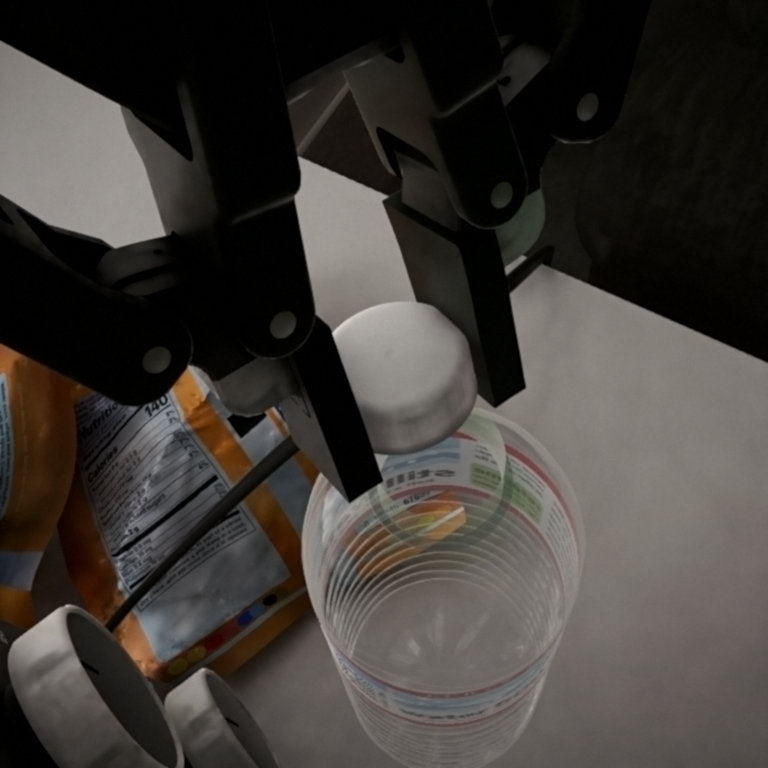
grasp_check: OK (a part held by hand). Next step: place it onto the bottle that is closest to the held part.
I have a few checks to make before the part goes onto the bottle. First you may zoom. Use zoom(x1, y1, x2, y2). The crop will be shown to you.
zoom(190, 230, 590, 630)
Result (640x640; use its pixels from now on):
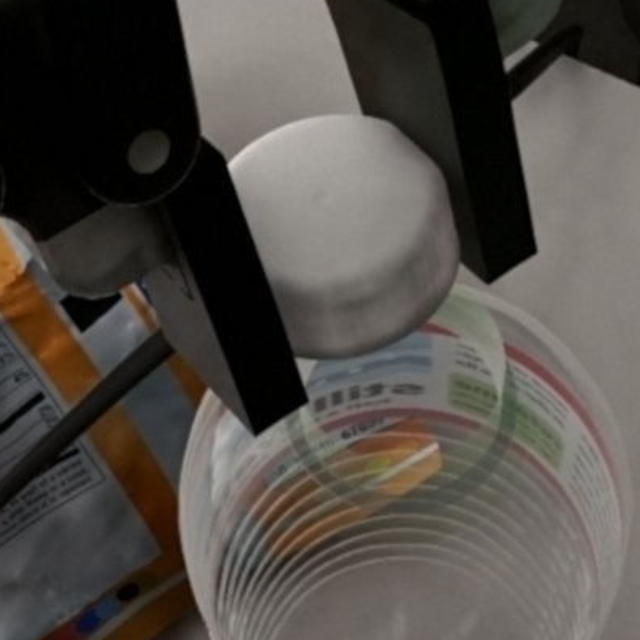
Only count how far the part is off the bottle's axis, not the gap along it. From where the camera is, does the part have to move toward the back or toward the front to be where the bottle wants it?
front
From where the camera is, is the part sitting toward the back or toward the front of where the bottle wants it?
back
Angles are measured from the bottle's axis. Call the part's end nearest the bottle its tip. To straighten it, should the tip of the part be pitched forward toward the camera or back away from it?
The tip should be pitched back away from the camera.
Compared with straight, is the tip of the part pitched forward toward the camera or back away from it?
The tip is pitched forward toward the camera.
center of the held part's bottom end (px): (339, 263)
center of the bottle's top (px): (400, 398)
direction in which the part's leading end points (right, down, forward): [0.19, 0.64, 0.74]
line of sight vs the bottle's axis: 23 deg
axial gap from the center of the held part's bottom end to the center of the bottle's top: 17.0 mm
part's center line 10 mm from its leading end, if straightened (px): (335, 220)
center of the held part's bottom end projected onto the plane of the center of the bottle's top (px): (346, 326)
